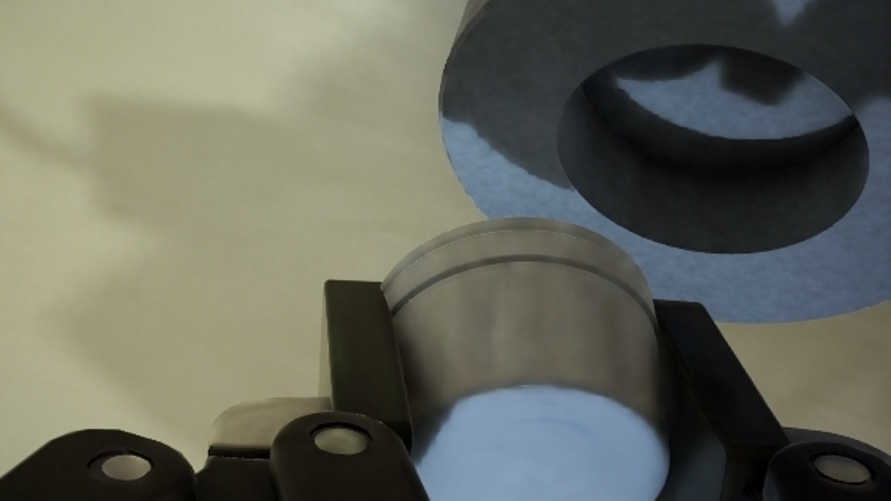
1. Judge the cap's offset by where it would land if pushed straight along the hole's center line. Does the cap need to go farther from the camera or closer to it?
Closer to the camera, by 9 mm.

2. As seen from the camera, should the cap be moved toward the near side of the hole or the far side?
near

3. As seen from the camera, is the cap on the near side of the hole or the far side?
far

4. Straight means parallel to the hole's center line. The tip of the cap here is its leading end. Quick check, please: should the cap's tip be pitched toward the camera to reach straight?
Yes

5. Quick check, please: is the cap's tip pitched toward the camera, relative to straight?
No

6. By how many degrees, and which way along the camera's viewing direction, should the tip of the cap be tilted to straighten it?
10° toward the camera

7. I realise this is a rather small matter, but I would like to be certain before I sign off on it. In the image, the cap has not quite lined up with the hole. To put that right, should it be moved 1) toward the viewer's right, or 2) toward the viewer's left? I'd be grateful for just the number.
1

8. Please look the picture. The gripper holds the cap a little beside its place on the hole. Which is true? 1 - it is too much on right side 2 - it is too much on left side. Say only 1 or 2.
2

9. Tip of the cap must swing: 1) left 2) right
2

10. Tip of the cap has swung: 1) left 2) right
1

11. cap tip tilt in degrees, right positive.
-16
